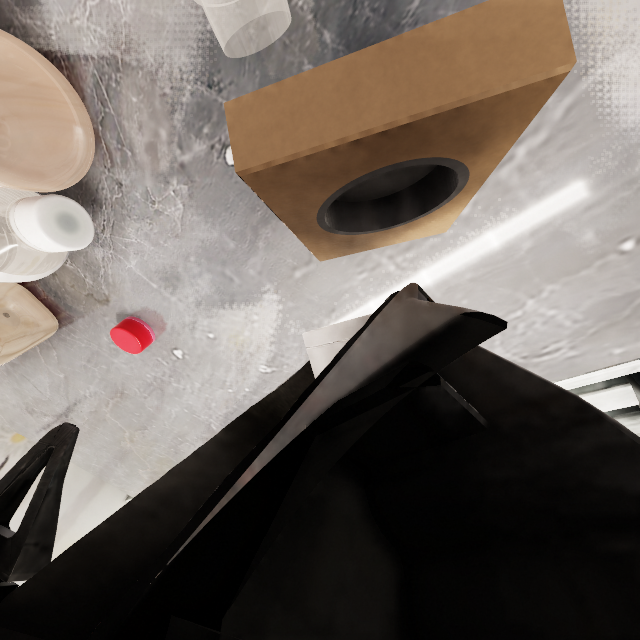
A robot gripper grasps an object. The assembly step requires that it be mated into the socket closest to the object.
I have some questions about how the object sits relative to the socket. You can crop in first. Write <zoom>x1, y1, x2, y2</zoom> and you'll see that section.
<zoom>180, 90, 530, 440</zoom>
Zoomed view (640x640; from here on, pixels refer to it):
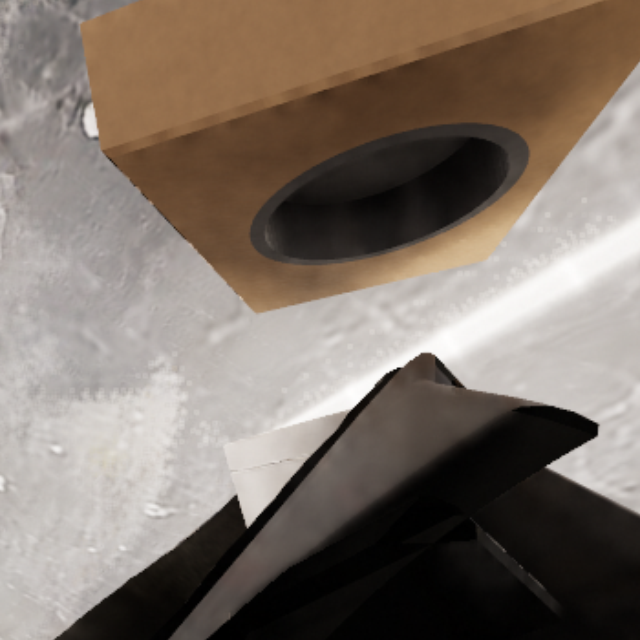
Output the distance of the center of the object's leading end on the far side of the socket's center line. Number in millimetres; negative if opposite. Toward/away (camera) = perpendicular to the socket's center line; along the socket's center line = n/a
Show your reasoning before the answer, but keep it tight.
Leading end at [315, 420], socket at [380, 212]
Gap along the axis ≈ 27.5 mm
Pushed straight in, it lands at [285, 256]
Its miss has a component of 18.7 px away from the camera
Scale that way ≈ 2.45 px/mm
Offset = 18.7 / 2.45 = 7.6 mm
So: +7.6
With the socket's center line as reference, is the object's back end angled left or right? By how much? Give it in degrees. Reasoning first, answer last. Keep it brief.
Leading end at [315, 420]
10 mm back along its center line: [332, 479]
If it were straight, that would be at [326, 480]
The difference has a component of 5.5 px right
At about 6.2 px/mm, that's 5.5 / 6.2 = 0.9 mm
Its back end leans asin(0.9 / 10) = 5° that way, so its leading end points left
So: 5° right
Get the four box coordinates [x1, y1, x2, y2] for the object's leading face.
[223, 393, 411, 445]
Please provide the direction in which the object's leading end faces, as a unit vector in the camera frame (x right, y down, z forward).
[-0.26, -0.96, 0.05]
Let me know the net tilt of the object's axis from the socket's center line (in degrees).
5
